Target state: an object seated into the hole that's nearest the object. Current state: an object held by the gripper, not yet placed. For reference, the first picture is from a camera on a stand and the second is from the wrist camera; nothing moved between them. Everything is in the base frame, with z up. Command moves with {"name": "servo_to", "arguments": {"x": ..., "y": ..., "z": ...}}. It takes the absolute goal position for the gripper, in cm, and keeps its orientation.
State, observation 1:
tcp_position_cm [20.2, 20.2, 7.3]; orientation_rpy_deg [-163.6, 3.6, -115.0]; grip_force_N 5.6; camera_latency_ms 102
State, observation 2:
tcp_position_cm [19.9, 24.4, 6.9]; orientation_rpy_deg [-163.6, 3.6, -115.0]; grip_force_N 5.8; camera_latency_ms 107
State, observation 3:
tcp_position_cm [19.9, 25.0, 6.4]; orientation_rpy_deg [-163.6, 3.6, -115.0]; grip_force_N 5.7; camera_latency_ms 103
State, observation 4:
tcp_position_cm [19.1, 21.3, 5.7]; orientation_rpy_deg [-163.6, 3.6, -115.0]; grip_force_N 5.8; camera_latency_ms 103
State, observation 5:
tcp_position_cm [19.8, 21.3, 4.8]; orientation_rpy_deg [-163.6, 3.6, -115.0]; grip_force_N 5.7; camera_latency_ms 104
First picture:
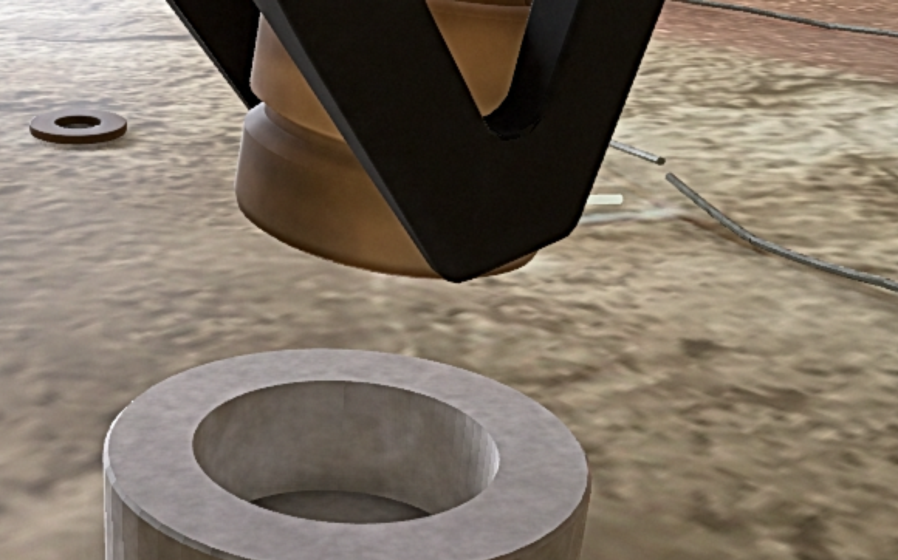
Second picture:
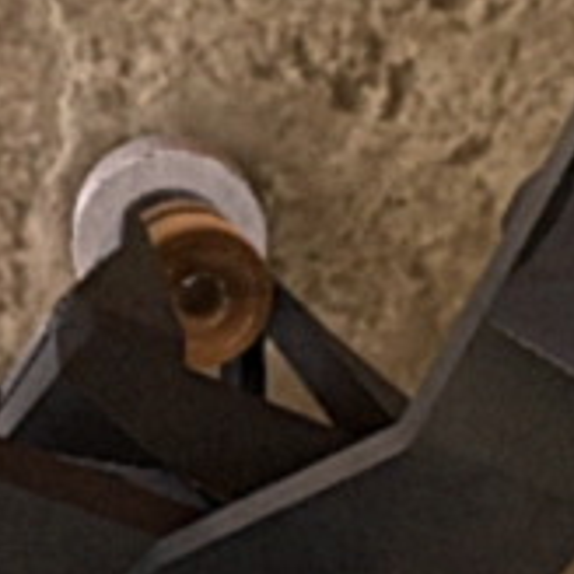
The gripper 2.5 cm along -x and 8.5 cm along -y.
{"name": "servo_to", "arguments": {"x": 17.3, "y": 12.8, "z": 4.8}}
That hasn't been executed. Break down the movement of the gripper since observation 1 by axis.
[-0.4, 1.1, -2.5]
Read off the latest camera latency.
104 ms
